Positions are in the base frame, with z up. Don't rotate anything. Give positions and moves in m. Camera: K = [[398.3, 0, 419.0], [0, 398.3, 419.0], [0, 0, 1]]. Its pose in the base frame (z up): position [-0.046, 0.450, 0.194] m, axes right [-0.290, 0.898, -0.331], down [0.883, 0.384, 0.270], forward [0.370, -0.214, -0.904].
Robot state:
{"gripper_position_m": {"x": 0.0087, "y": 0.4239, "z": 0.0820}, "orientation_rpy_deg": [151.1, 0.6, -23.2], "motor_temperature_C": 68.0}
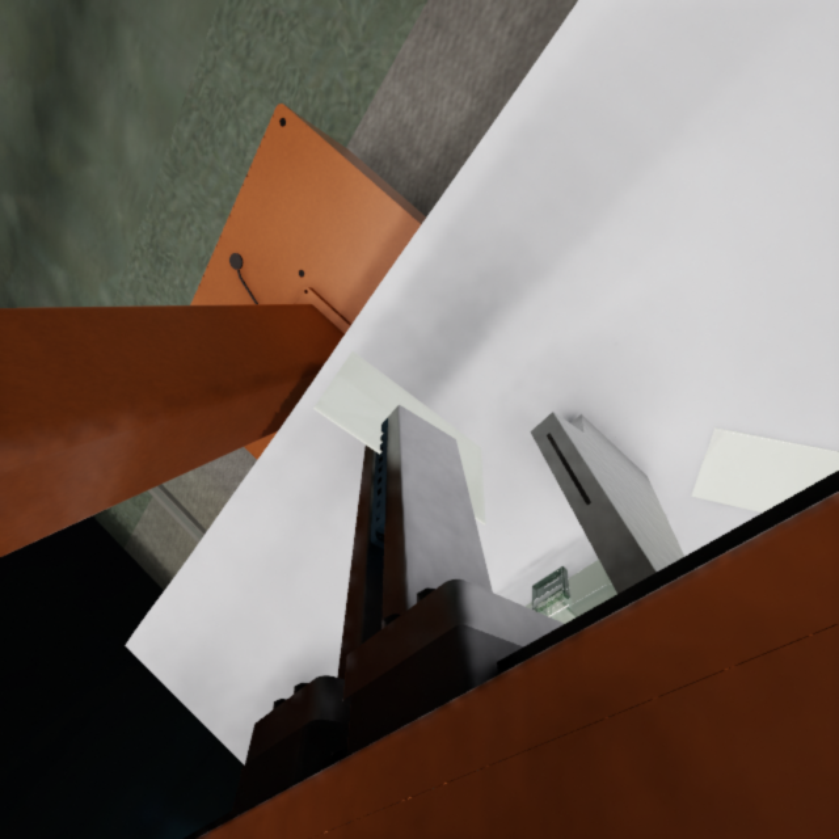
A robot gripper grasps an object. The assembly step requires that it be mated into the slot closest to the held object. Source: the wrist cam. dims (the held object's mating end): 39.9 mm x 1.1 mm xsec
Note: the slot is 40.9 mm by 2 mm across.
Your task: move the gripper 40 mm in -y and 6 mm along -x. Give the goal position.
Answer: {"x": 0.0027, "y": 0.3839, "z": 0.0820}

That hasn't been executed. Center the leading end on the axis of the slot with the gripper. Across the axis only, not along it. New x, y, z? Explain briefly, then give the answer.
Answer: Now at {"x": 0.0087, "y": 0.4239, "z": 0.0820}
Move by {"x": -0.0175, "y": -0.0027, "z": -0.0137}
x: 0.0087 - 0.0175 = -0.0088
y: 0.4239 - 0.0027 = 0.4212
z: 0.0820 - 0.0137 = 0.0683
Answer: {"x": -0.0088, "y": 0.4212, "z": 0.0683}

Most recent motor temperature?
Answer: 68.0 C
